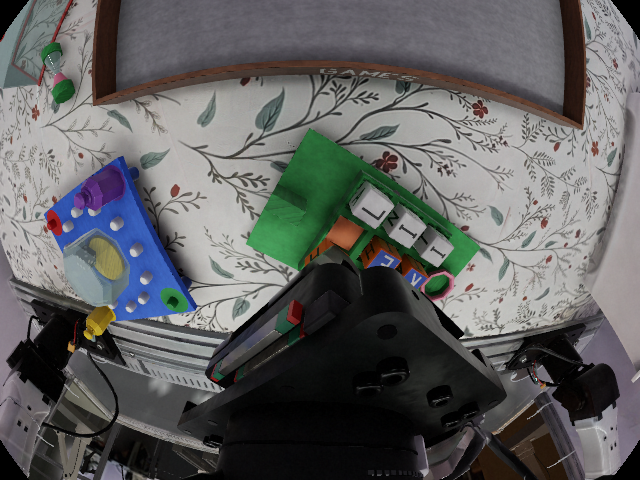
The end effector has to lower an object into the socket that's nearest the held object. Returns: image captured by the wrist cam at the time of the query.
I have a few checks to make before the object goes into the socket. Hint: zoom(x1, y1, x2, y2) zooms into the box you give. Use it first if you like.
zoom(240, 160, 380, 300)
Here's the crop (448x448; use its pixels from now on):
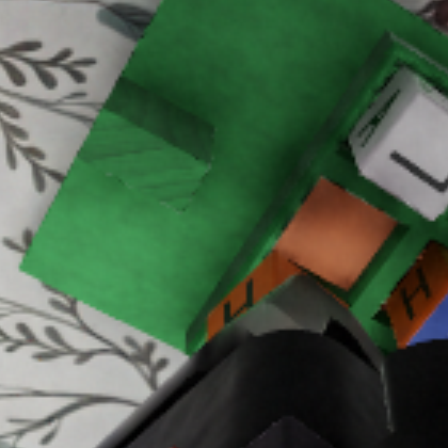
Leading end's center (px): (277, 310)
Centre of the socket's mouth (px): (336, 243)
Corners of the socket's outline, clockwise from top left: (321, 175), (410, 226), (350, 306), (263, 260)
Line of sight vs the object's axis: 34 deg
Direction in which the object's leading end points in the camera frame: [-0.02, -0.50, 0.86]
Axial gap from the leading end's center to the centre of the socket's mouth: 26 mm
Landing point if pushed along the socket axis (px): (273, 249)
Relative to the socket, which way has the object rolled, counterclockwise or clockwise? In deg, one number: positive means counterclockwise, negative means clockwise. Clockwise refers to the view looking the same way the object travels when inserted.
-10
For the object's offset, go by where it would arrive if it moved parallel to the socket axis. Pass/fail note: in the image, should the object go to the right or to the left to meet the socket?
To the right
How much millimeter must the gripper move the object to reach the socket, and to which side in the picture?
14 mm to the right
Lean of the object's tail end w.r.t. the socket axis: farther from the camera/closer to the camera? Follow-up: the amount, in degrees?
Farther, 3 deg
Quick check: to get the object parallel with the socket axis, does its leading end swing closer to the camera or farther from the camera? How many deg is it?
Farther, 3 deg
